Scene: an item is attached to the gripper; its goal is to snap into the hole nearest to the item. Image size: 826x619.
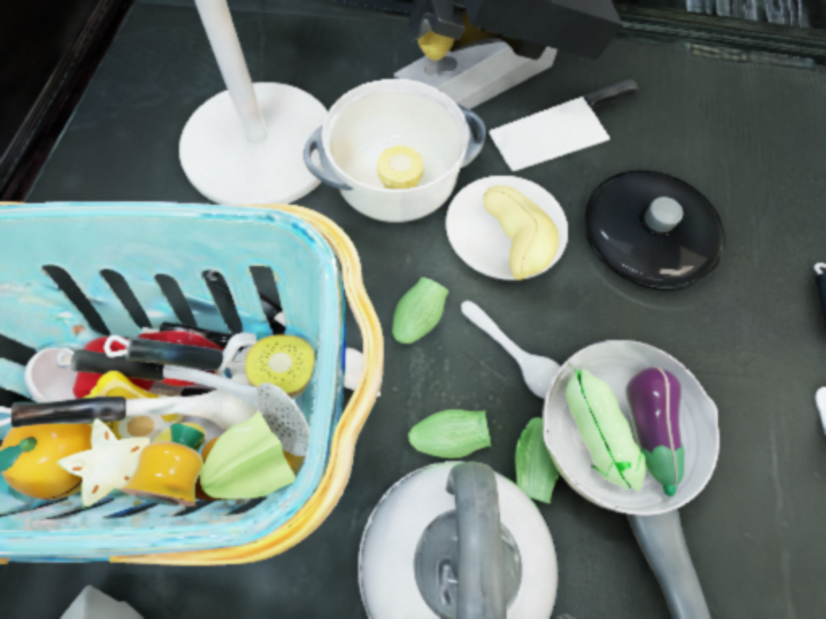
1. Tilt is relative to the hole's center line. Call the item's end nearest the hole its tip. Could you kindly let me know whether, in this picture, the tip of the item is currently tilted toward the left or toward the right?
The tip is tilted toward the left.
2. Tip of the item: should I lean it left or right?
Right.
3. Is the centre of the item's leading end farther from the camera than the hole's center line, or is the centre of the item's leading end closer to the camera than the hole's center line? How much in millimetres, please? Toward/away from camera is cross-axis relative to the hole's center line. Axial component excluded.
Hard to tell from this view: probably between 1.0 mm closer and 11.0 mm farther. A closer look or another angle would help.
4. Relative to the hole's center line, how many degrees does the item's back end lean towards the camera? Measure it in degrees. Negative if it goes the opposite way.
-4
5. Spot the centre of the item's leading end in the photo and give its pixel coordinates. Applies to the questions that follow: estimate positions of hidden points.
(435, 60)
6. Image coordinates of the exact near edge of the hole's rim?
(442, 75)
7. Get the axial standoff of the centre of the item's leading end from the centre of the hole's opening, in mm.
6.0 mm
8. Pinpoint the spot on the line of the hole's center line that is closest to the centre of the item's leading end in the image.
(439, 60)
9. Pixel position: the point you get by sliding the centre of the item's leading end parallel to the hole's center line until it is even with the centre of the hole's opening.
(436, 66)
